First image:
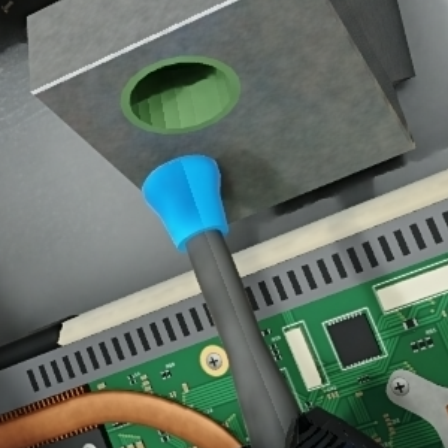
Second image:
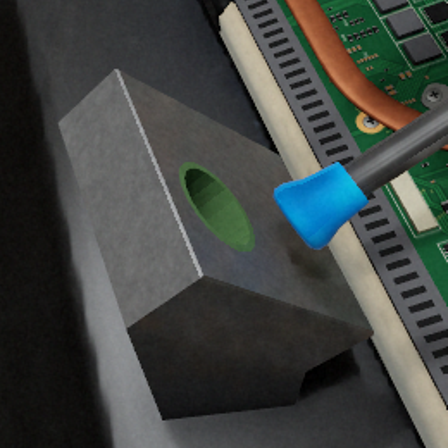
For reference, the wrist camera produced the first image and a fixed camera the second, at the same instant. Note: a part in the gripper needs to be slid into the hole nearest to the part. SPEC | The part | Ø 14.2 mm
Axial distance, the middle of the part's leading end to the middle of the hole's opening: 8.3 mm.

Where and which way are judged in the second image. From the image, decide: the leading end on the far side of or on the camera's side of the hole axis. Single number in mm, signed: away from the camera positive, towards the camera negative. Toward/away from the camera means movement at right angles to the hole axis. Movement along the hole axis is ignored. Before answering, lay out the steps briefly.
The second image: leading end at [292, 222], hole at [217, 205]
The first image: leading end at [177, 173], hole at [181, 96]
Let g be the gap along the axis, d the offset away from the second image's camera, and s the offset downward in the second image
s ≈ 10.9 mm
In the second image it looks 9.2 mm out along the axis: 0.93 g + 0.37 d - 0.01 s = 9.2
In the first image it looks -3.1 mm across the axis (right is positive): 0.79 d - 0.61 s = -3.1
Solving: g = 8.2 mm, d = 4.5 mm
=> +4.5

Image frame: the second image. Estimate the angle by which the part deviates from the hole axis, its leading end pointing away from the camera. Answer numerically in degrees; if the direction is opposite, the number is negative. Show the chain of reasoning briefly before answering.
If it were straight, the part would be seen about 72° from end-on
It's seen about 86° from end-on
Its back end leans 86 - 72 = 14° away from the camera, so its leading end points towards the camera
=> -14
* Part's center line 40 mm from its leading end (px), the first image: [259, 384]
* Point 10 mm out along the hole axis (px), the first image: [189, 141]
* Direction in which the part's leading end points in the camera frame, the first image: [-0.36, -0.80, 0.49]
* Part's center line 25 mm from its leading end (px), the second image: [409, 145]
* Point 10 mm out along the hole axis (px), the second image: [257, 176]
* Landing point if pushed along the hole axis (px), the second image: [258, 245]
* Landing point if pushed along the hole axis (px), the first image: [171, 136]
